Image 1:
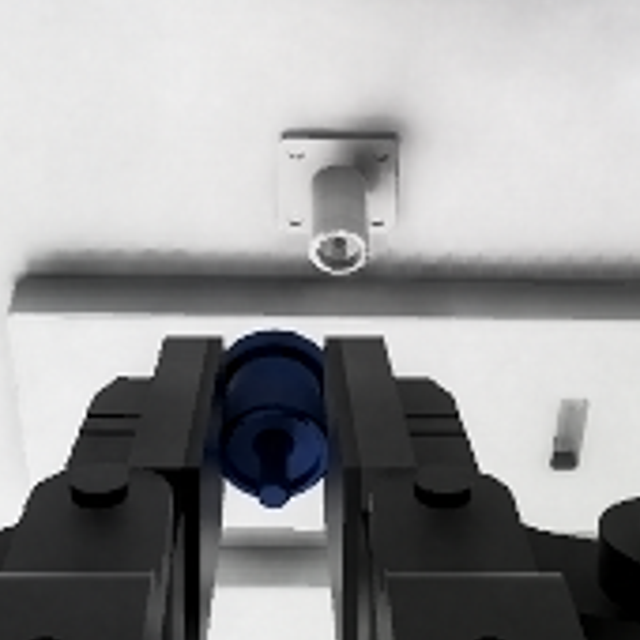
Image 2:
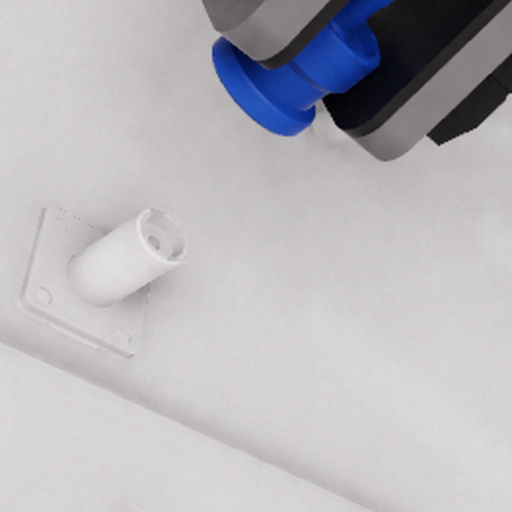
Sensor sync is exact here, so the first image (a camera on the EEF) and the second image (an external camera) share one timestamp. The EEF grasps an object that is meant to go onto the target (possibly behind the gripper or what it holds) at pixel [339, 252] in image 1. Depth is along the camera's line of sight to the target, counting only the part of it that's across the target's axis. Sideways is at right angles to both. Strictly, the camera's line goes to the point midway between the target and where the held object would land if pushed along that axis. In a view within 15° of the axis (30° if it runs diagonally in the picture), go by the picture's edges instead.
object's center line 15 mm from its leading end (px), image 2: (346, 17)
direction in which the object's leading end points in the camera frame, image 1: [-0.02, -0.39, 0.92]
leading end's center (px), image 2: (255, 90)
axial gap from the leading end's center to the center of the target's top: 0.0267 m
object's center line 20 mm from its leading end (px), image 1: (273, 487)
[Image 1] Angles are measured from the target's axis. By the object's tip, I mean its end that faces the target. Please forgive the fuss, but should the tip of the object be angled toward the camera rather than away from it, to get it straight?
Yes
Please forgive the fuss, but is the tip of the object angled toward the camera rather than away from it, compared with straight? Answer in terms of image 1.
No
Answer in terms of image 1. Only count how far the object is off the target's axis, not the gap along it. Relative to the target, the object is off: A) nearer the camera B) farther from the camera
A
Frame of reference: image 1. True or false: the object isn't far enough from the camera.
True
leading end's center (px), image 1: (274, 376)
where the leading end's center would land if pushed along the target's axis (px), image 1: (277, 235)
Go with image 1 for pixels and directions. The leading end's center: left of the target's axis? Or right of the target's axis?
left
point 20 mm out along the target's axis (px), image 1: (343, 356)
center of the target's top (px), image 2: (165, 235)
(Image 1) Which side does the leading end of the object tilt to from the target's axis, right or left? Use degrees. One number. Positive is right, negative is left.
-1
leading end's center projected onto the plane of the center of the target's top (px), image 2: (112, 185)
